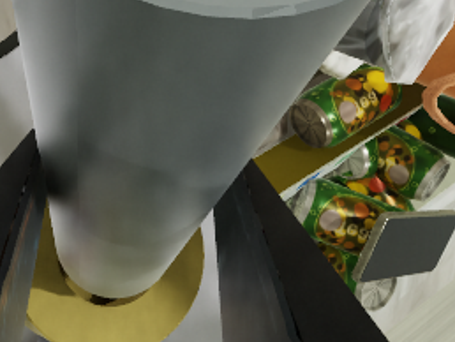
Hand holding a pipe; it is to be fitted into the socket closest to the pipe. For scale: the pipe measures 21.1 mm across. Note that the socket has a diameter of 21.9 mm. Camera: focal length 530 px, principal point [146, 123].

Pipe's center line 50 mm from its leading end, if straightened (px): [239, 177]
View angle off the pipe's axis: 14°
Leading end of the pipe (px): [115, 236]
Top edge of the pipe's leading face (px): [116, 180]
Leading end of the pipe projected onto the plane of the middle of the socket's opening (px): [101, 243]

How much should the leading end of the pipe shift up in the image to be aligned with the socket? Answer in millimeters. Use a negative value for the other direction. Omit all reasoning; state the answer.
-1.0

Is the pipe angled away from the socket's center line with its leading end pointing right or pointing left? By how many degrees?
Right, 10°
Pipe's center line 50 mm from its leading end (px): [146, 107]
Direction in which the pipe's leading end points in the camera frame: [-0.11, 0.44, 0.89]

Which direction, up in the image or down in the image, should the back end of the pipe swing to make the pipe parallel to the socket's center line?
Down

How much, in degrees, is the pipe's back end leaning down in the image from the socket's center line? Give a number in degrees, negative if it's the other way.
-7
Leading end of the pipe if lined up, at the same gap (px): [127, 242]
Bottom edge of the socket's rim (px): [110, 307]

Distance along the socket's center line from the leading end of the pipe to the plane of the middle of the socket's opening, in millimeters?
Hard to tell when looking along the axis: roughly 6 to 18 mm. A side view would settle it.
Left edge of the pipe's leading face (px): [55, 237]
